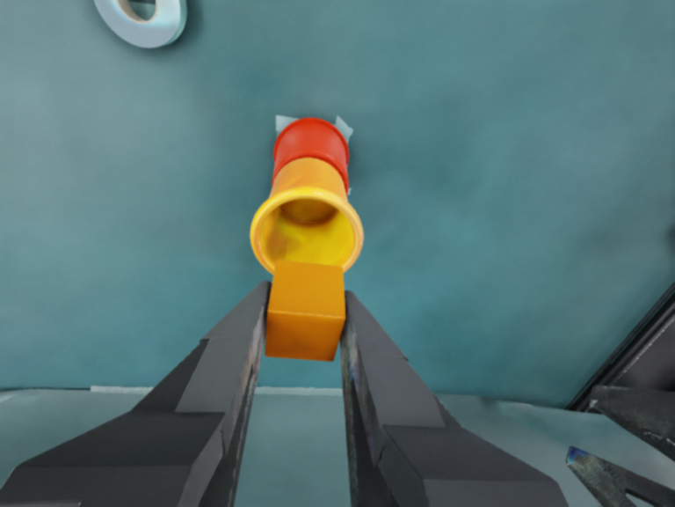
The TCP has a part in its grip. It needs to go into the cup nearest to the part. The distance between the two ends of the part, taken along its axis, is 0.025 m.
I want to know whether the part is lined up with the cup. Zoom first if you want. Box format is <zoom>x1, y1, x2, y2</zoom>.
<zoom>180, 100, 470, 390</zoom>
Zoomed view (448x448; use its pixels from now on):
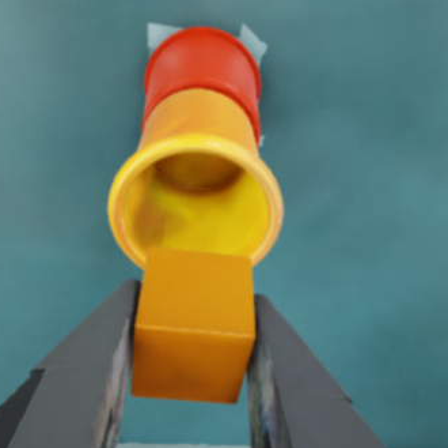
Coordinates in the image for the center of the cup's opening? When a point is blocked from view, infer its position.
(195, 220)
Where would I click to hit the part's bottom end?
(195, 287)
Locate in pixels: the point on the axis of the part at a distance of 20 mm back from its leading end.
(191, 351)
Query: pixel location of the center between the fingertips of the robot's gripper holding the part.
(193, 320)
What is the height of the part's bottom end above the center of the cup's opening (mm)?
50 mm
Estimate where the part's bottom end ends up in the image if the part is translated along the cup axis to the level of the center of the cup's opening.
(198, 187)
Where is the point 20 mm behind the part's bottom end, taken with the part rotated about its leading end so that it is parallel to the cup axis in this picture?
(192, 346)
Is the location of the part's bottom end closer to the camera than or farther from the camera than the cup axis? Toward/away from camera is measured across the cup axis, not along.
closer
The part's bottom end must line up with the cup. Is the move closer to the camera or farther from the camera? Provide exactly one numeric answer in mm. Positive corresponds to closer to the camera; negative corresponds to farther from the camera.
-13
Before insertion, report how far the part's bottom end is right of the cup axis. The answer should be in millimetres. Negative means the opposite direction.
0
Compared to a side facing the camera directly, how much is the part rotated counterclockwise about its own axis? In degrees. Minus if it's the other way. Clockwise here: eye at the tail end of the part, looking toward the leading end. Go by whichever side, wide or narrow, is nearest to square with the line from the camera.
-3.9
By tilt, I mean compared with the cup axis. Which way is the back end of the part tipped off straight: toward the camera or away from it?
The back end is tipped away from the camera.
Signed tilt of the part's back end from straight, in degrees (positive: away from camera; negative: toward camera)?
+4.7°
